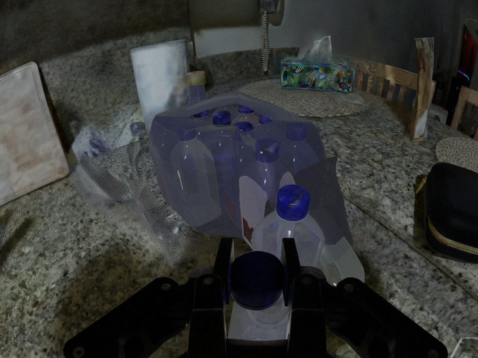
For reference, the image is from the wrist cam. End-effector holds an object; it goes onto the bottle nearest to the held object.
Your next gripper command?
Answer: Swing the object's tail end 6.5° closer to the camera, pivoting on its bottom. Shift the object 0.9 cm right. Then guide it straight on.

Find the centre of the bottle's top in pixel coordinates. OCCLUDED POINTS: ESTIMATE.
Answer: [271, 294]

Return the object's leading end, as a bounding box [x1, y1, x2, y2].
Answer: [230, 269, 282, 310]

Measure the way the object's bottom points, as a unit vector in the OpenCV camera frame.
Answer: [0.05, 0.87, 0.49]

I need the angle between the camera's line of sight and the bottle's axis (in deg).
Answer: 27.0

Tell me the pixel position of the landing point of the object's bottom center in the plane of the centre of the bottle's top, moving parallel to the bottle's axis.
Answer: [256, 293]

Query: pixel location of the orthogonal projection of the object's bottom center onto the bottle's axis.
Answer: [271, 289]
